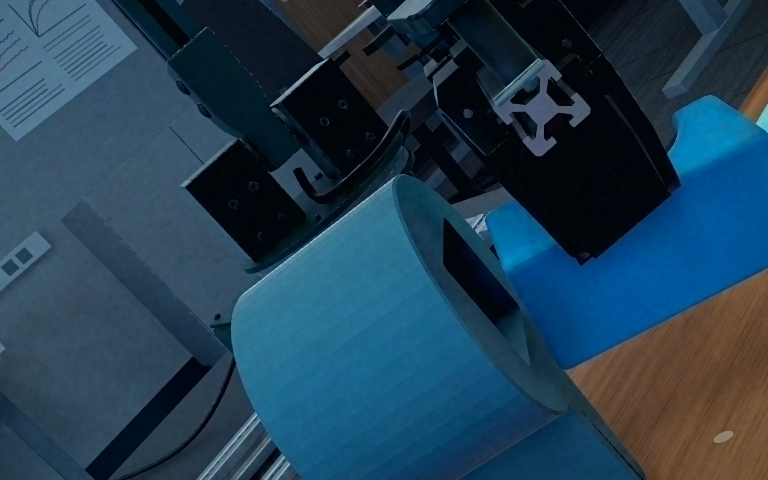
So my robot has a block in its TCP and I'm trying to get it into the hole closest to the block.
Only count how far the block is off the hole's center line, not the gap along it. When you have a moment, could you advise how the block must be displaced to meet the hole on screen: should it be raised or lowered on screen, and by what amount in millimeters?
Raised, 5.3 mm
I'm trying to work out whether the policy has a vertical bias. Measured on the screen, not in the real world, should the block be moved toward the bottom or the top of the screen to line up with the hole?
Top
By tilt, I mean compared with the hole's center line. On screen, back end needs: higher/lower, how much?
Higher, 8°
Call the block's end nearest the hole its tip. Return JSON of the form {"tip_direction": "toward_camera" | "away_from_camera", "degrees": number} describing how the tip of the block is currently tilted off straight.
{"tip_direction": "toward_camera", "degrees": 8}
